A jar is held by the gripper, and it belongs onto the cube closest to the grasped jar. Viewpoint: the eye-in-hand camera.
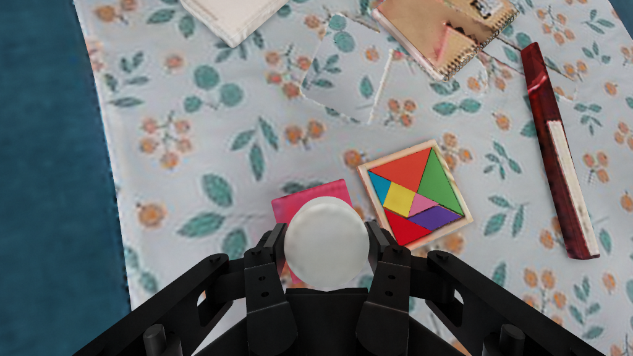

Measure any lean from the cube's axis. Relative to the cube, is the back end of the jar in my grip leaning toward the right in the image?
No
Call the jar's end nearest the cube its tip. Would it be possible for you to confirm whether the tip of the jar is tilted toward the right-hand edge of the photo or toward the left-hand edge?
It is tilted toward the right-hand edge.
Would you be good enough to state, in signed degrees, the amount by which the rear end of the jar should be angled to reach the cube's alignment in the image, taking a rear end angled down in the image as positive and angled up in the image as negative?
-20°
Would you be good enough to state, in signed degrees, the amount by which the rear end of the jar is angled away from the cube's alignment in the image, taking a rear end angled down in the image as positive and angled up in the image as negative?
+20°
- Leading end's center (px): (325, 229)
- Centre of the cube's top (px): (320, 228)
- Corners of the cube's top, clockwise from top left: (269, 198), (344, 177), (370, 256), (293, 285)
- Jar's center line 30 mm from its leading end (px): (325, 248)
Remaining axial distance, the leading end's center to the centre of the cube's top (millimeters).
Can't tell exactly when looking along the axis: probably 17 to 38 mm. A side view would settle it.
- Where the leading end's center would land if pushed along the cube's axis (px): (320, 228)
